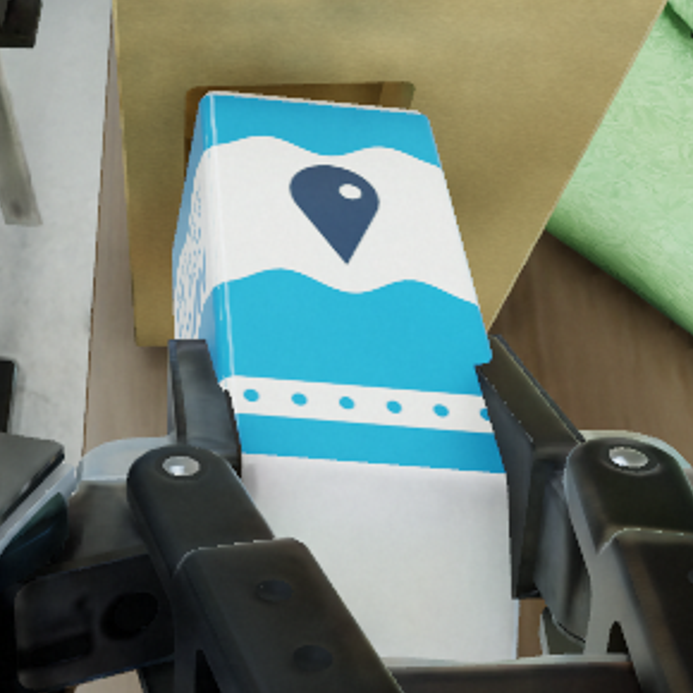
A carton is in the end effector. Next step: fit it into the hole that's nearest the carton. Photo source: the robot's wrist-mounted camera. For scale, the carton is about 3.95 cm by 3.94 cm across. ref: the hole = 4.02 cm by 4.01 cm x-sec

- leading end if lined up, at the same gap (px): [294, 196]
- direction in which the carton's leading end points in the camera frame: [0.01, -0.75, 0.67]
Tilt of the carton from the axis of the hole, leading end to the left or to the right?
left
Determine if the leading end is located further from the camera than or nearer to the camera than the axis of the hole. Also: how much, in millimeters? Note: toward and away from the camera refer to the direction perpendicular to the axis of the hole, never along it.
4.6 mm nearer
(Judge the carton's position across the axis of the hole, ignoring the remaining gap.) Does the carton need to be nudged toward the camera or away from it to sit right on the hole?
Away from it
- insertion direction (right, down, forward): [0.00, -0.89, 0.45]
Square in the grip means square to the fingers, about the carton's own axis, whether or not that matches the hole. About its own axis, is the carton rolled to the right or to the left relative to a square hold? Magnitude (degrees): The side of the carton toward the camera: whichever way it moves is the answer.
7° right
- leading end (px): [291, 183]
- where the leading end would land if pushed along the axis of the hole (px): [287, 139]
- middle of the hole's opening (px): [290, 153]
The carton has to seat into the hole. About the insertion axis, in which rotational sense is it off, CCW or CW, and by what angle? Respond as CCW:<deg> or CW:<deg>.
CW:8
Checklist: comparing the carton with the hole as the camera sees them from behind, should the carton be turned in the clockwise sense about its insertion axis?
No
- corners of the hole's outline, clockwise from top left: [185, 86], [418, 80], [380, 210], [183, 214]
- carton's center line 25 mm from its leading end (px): [304, 281]
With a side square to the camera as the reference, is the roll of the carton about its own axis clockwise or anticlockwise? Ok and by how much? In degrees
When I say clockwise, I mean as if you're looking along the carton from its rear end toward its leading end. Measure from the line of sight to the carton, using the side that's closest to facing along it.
18° clockwise
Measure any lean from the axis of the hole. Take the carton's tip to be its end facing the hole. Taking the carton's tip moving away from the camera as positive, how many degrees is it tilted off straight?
15°
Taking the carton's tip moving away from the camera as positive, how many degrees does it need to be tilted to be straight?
-15°
